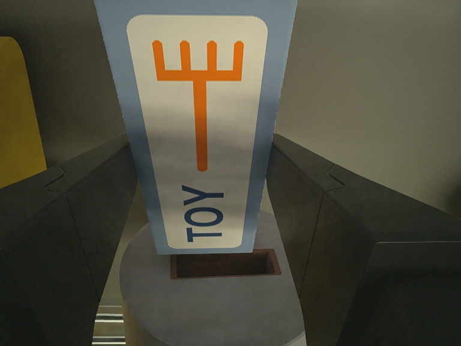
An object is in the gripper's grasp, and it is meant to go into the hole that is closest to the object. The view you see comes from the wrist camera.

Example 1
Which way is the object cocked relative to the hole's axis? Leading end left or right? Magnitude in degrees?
right, 2°

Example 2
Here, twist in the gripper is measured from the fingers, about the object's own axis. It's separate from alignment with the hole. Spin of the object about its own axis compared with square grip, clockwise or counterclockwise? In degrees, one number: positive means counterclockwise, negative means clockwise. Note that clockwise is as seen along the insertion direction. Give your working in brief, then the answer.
Across its leading end, its midline runs from (157, 242) to (251, 241)
Square in the fingers, that would run from (157, 242) to (251, 241)
So it's rolled about 0°
So: 0

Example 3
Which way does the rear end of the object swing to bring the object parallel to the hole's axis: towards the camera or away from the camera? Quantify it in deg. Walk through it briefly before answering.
If it were straight, the object would be seen about 47° from end-on
It's seen about 27° from end-on
Its rear end leans 47 - 27 = 20° towards the camera, so its leading end points away from the camera
So: away, 20°

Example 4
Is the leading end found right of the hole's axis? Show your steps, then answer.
Leading end at (205, 242), hole at (225, 263)
Gap along the axis ≈ 13.0 mm
Pushed straight in, it lands at (203, 262)
Its miss has a component of 21.5 px left
Scale that way ≈ 2.14 px/mm
Offset = 21.5 / 2.14 = 10.0 mm
So: no

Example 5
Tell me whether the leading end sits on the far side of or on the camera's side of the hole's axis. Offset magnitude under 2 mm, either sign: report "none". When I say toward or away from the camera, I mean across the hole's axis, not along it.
none

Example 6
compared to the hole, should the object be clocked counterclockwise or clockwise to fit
counterclockwise
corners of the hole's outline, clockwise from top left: (176, 253), (268, 250), (275, 273), (176, 277)
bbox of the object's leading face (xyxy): [156, 229, 252, 255]
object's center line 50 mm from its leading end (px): (202, 175)
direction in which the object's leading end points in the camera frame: [-0.04, 0.60, 0.80]
